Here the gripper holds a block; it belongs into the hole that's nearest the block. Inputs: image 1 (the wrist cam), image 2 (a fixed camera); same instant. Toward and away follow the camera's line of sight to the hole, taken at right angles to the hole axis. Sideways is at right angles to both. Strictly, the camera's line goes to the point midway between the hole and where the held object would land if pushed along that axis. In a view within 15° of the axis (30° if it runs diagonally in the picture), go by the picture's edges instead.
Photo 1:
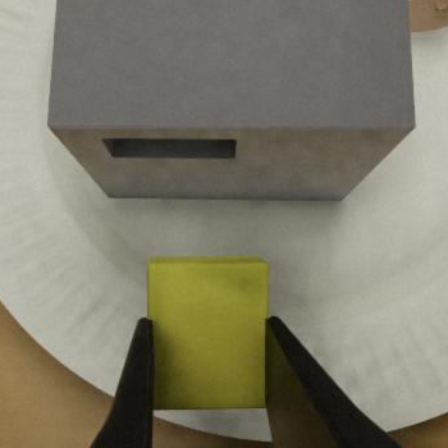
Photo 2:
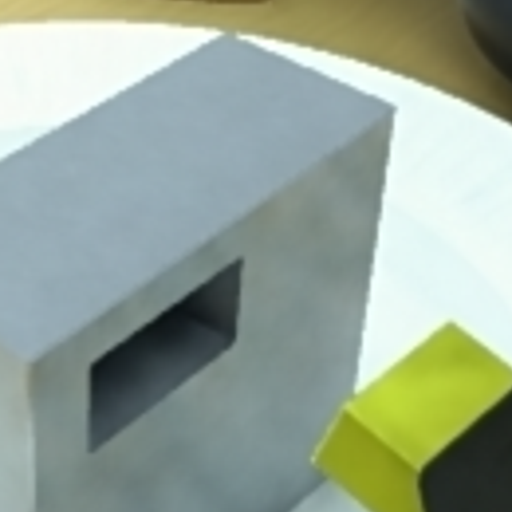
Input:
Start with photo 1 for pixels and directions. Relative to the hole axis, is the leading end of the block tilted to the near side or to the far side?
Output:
Near side
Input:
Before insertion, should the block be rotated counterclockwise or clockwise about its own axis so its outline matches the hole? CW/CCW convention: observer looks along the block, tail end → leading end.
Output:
Counterclockwise
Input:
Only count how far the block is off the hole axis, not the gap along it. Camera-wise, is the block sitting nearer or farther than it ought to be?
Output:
nearer
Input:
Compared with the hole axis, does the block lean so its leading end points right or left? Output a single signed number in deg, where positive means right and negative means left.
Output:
-1
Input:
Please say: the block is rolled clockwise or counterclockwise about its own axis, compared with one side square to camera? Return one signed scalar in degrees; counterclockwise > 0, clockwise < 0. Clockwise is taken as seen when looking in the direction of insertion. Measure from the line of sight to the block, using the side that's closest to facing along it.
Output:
-6
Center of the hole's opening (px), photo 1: (170, 149)
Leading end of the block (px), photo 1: (206, 259)
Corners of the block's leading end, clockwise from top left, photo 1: (146, 256), (259, 255), (269, 262), (147, 263)
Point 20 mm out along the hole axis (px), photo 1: (168, 230)
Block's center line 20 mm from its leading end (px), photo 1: (206, 348)
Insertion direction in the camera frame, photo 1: [0.03, -0.98, 0.21]
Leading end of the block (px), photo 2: (381, 386)
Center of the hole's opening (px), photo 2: (167, 353)
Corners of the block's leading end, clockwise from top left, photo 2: (342, 403), (450, 315), (415, 372), (307, 462)
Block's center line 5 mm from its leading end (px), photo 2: (413, 413)
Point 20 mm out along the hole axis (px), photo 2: (285, 429)
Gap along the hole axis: 27.4 mm
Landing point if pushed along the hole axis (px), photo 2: (212, 287)
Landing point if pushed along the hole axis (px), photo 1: (207, 141)
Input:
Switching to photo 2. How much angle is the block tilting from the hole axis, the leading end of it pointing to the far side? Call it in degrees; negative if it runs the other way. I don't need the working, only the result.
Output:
-11
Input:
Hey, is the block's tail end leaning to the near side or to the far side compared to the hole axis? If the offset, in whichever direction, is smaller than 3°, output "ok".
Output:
Far side
